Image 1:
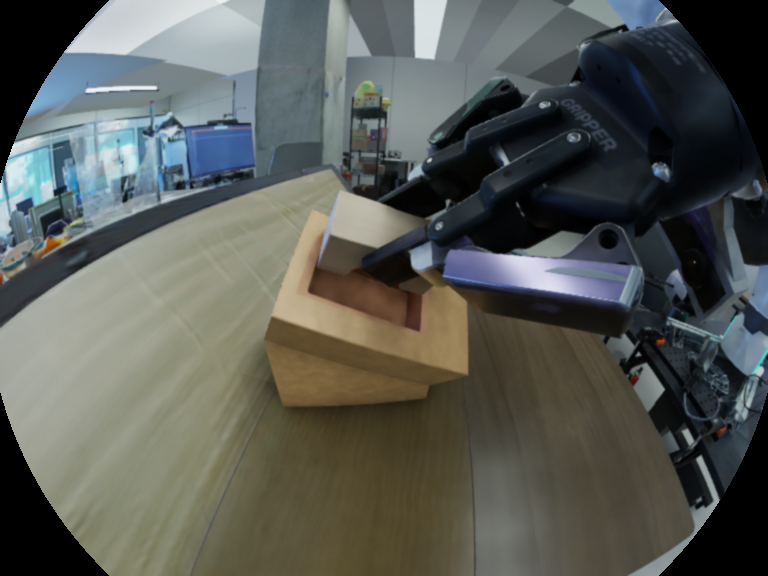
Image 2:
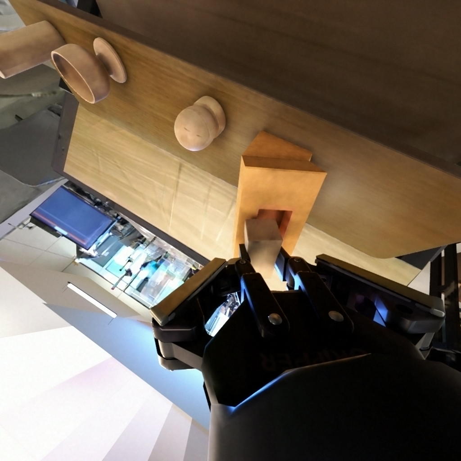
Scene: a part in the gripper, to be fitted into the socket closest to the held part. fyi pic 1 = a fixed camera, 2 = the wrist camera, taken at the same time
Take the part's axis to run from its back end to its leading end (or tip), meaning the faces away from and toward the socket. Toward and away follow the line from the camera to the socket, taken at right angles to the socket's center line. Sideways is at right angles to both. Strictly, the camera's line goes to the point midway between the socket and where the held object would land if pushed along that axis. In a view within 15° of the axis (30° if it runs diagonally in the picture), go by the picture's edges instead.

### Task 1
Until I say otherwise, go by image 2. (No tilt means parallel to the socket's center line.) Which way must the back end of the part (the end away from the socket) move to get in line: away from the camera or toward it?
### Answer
Toward it

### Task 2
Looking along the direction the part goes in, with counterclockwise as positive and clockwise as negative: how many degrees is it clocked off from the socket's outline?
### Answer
4.9°

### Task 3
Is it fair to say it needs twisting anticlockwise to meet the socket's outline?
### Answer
No

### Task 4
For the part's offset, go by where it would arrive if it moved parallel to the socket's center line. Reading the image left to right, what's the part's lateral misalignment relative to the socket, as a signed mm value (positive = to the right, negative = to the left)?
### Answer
-13.6 mm
